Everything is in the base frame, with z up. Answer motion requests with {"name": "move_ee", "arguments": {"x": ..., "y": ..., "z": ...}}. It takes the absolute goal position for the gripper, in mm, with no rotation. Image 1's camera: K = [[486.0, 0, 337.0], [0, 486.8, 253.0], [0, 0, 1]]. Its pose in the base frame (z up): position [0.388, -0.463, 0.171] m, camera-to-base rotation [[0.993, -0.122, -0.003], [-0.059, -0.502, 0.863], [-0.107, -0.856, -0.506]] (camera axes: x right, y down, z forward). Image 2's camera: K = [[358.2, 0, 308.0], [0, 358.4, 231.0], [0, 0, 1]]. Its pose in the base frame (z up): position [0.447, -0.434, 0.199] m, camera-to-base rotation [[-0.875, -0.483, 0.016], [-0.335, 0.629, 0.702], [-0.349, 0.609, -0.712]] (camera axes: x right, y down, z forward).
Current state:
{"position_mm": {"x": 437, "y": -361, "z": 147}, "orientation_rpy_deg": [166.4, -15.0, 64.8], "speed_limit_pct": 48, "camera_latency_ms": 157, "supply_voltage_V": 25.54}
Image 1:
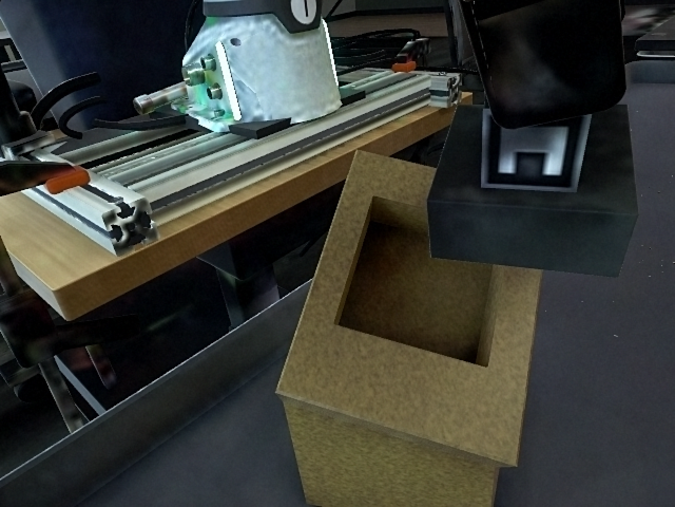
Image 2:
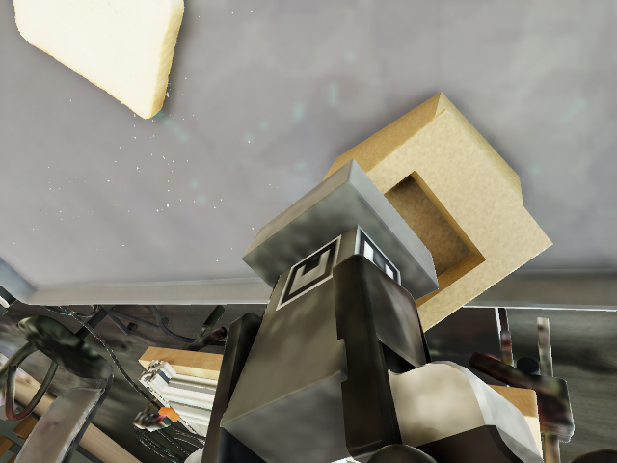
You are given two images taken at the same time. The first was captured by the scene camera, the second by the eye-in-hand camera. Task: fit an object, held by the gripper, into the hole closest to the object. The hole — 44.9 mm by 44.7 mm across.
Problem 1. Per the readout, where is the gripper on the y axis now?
-361
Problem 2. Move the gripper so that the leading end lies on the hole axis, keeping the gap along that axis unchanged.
{"name": "move_ee", "arguments": {"x": 413, "y": -366, "z": 144}}
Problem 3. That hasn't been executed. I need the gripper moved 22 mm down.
{"name": "move_ee", "arguments": {"x": 437, "y": -361, "z": 125}}
